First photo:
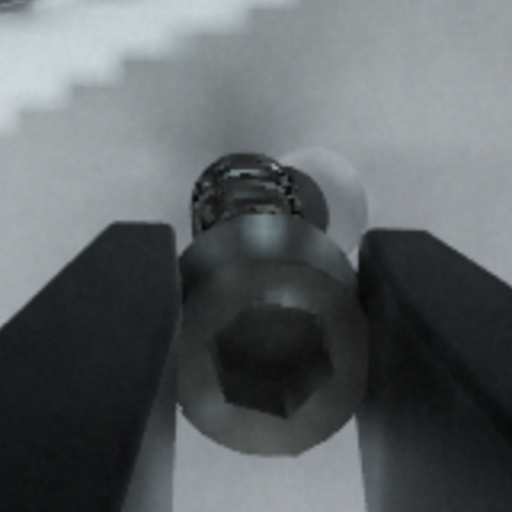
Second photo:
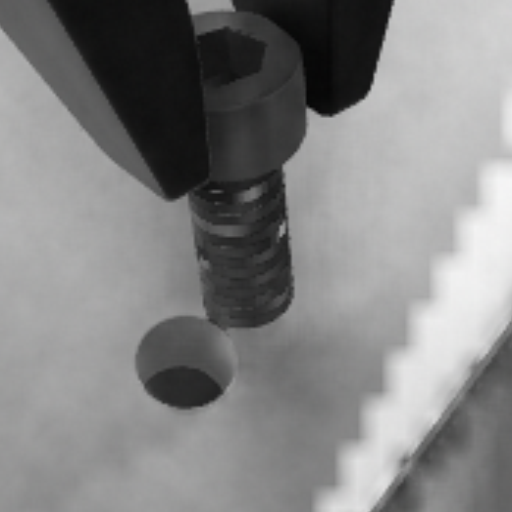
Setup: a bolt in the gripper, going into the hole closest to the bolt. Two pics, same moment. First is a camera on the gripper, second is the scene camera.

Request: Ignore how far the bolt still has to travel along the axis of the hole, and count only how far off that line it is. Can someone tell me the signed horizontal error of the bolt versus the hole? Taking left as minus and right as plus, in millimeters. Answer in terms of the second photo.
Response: +5 mm

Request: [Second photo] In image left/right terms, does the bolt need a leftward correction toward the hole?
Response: Yes

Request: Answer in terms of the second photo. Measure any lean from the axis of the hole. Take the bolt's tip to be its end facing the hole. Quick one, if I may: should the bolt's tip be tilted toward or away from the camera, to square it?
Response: Away

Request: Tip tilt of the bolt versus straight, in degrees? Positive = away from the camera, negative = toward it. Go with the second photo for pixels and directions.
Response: -21°

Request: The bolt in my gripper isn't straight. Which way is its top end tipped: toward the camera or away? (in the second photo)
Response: Away from the camera.

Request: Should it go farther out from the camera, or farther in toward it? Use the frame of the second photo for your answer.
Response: Farther in toward the camera, 5 mm.

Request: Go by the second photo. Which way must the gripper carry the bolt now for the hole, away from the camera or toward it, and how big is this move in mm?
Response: Toward the camera, 5 mm.

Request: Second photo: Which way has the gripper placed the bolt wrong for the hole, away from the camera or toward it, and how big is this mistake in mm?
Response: Away from the camera, 5 mm.

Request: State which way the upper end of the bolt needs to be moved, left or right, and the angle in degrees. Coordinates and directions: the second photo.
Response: Right, 11 degrees

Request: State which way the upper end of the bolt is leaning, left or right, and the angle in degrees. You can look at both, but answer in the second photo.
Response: Left, 11 degrees

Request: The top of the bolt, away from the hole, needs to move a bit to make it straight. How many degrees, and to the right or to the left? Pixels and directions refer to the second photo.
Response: 11° to the right
